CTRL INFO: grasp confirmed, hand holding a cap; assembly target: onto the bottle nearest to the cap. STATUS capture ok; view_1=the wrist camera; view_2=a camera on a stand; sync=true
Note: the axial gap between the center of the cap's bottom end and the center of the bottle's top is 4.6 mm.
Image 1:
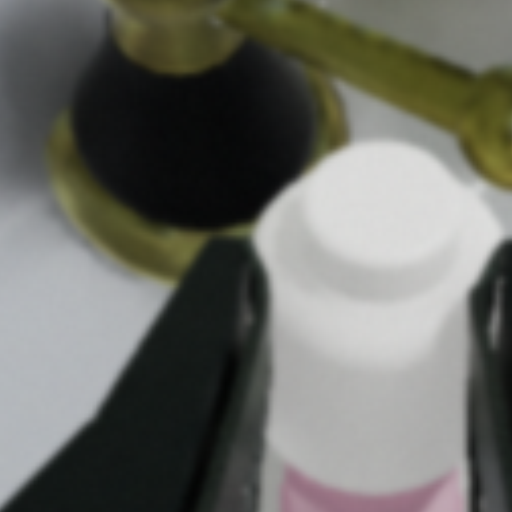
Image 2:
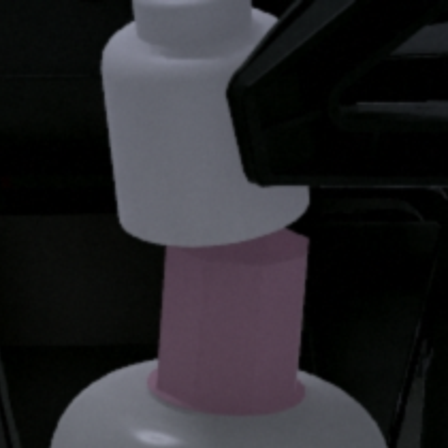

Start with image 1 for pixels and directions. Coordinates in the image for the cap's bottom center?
(373, 388)

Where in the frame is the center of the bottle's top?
(368, 441)

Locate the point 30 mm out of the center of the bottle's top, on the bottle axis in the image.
(365, 314)

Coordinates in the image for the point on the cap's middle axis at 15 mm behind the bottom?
(377, 298)

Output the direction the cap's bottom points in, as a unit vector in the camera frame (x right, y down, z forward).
[-0.01, 0.64, 0.76]

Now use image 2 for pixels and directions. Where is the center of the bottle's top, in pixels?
(239, 241)

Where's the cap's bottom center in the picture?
(214, 208)

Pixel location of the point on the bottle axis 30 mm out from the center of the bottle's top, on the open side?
(258, 8)

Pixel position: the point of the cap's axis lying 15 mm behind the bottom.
(201, 95)

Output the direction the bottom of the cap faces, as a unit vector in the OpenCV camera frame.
[0.11, 0.90, 0.42]

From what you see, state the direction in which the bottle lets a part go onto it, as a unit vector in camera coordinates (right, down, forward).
[-0.07, 0.93, 0.36]

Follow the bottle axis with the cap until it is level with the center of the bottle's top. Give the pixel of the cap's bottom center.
(211, 243)

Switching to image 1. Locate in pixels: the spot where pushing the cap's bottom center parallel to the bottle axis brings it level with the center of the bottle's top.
(373, 406)

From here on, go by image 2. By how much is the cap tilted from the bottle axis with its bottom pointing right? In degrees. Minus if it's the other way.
10

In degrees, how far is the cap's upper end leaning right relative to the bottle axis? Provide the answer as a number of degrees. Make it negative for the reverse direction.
-10

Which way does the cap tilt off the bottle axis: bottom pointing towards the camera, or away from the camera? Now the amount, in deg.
5° away

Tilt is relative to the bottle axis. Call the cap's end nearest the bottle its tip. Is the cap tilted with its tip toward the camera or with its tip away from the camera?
It's tilted 5° with its tip away from the camera.

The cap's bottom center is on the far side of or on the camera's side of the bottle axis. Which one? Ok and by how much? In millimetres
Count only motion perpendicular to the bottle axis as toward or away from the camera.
1.6 mm to the camera's side

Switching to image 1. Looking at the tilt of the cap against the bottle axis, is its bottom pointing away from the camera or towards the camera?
Towards
